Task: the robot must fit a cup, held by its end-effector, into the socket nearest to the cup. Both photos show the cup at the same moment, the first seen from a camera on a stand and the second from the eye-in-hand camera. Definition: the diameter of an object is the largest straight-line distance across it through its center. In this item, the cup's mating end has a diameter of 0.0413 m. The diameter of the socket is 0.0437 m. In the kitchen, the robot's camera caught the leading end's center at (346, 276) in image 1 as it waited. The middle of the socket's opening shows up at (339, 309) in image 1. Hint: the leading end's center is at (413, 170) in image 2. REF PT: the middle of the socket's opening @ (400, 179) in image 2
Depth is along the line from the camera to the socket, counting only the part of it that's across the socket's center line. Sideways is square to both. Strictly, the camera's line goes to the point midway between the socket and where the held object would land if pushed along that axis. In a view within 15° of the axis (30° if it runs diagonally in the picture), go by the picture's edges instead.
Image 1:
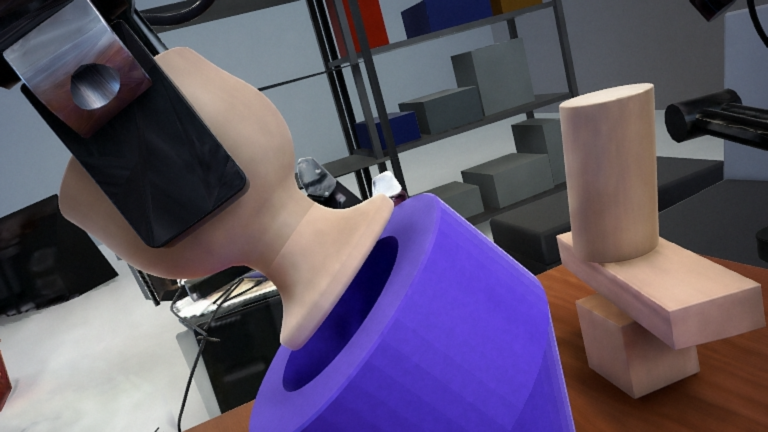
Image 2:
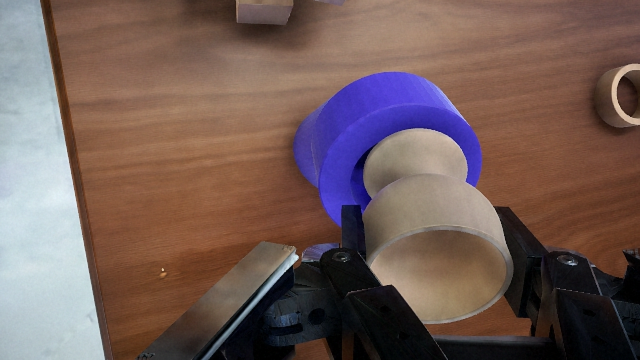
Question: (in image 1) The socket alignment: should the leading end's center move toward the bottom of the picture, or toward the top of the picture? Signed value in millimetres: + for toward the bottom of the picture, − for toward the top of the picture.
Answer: 7.3
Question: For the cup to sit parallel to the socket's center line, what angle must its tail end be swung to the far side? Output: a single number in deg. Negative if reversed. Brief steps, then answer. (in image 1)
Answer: If it were straight, the cup would be seen about 77° from end-on
It's seen about 86° from end-on
Its tail end leans 86 - 77 = 9° to the far side, so its leading end points to the near side
Final answer: -9
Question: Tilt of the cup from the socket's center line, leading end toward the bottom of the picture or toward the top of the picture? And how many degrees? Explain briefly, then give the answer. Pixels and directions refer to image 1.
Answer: Leading end at (346, 276)
20 mm back along its center line: (273, 227)
If it were straight, that would be at (276, 224)
The difference has a component of 3.9 px toward the bottom of the picture
At about 4.45 px/mm, that's 3.9 / 4.45 = 0.9 mm
Its tail end leans asin(0.9 / 20) = 3° that way, so its leading end points toward the top of the picture
Final answer: 3 degrees up
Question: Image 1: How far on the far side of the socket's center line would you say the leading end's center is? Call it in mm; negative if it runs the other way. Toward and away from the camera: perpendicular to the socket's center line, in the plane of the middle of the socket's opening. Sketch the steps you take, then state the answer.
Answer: Image 1: leading end at (346, 276), socket at (339, 309)
Image 2: leading end at (413, 170), socket at (400, 179)
Let g be the gap along the axis, d the offset away from image 1's camera, and s the offset downward in image 1
s ≈ -7.3 mm
In image 1 it looks 3.2 mm out along the axis: 0.97 g + 0.25 d + 0.01 s = 3.2
In image 2 it looks 6.2 mm across the axis (right is positive): -0.92 d - 0.4 s = 6.2
Solving: g = 4.3 mm, d = -3.6 mm
Final answer: -3.6
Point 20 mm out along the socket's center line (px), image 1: (270, 260)
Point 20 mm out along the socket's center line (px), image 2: (413, 208)
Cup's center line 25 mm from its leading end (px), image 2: (421, 210)
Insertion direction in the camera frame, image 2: [-0.11, -0.57, 0.82]
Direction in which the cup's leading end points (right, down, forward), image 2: [0.04, -0.61, 0.79]
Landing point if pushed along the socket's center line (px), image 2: (410, 164)
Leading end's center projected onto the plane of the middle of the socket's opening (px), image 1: (360, 286)
